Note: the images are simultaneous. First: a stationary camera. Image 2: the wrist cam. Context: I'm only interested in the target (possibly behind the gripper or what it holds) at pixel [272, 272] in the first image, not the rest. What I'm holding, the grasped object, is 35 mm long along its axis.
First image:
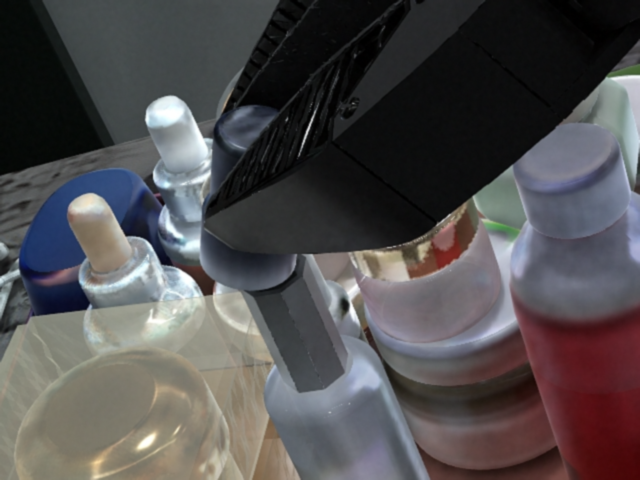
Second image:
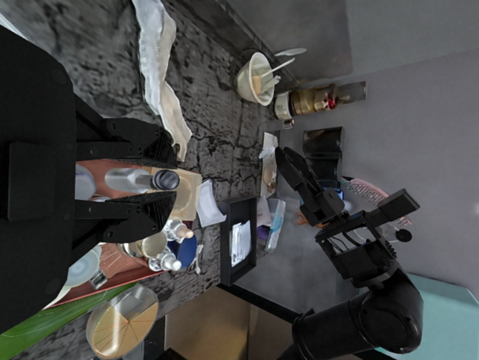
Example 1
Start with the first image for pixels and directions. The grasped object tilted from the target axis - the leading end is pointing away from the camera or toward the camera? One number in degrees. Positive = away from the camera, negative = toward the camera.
9
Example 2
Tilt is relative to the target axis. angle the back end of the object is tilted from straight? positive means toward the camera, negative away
+9°
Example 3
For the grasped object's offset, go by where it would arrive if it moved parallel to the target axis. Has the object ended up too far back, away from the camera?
No
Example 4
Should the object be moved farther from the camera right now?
Yes
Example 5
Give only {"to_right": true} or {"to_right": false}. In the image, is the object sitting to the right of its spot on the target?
{"to_right": false}
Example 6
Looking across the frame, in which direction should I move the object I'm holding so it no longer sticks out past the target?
To the right.
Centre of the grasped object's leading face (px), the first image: (247, 258)
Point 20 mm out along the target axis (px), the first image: (241, 204)
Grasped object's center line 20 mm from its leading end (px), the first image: (253, 186)
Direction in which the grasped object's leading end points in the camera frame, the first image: [-0.09, 0.76, 0.64]
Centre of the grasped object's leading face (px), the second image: (163, 179)
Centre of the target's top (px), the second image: (156, 182)
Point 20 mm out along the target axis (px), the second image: (167, 183)
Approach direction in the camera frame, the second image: [-0.80, -0.05, 0.60]
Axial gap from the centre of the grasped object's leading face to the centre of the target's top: 8.2 mm
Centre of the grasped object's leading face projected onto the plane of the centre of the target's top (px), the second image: (159, 179)
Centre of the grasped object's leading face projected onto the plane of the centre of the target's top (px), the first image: (260, 285)
